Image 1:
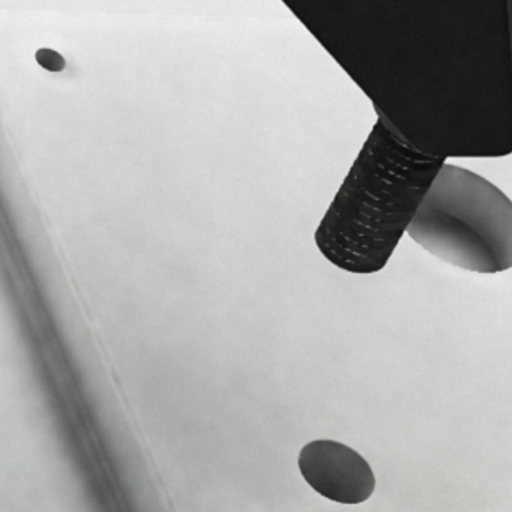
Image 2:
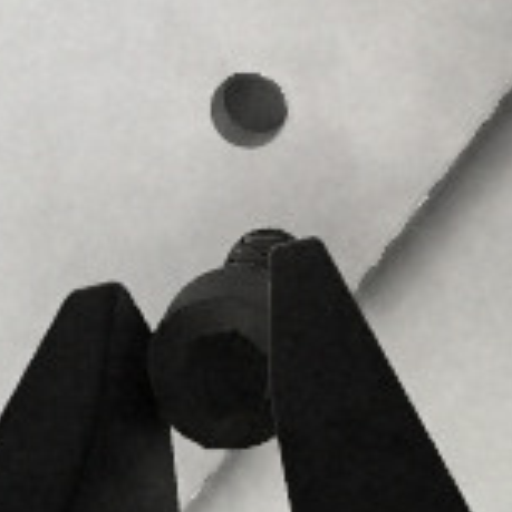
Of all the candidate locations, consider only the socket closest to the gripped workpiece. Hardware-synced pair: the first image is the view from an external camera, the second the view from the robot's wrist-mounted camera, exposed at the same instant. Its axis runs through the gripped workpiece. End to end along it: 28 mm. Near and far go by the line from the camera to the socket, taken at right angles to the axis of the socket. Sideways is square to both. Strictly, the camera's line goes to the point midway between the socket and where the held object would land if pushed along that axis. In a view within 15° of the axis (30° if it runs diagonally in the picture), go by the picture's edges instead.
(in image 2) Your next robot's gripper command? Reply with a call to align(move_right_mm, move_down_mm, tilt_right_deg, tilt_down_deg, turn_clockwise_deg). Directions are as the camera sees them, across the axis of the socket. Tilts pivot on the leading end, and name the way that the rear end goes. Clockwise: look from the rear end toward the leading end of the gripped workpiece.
align(-6.2, -9.9, 0, -1, 0)
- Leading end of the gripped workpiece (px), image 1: [350, 247]
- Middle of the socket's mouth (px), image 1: [337, 471]
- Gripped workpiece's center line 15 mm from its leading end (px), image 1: [406, 148]
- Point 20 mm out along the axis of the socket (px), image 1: [410, 349]
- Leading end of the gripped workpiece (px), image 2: [269, 267]
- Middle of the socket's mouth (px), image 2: [249, 110]
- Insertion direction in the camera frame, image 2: [0.08, -0.17, 0.98]
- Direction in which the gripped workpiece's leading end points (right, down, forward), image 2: [0.08, -0.18, 0.98]
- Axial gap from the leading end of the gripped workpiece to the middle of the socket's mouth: 31 mm
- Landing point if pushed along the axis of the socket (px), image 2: [302, 193]
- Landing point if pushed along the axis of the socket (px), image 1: [237, 442]

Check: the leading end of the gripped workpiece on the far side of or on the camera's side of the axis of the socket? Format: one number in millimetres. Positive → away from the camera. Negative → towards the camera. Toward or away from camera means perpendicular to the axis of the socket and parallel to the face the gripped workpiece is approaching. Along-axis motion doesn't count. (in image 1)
-4

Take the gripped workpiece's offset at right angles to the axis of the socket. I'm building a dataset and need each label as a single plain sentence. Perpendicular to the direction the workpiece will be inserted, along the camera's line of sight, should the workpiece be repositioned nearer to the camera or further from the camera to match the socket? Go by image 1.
It should be repositioned further from the camera.

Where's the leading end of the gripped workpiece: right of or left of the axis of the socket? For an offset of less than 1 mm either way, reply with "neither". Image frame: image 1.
Left
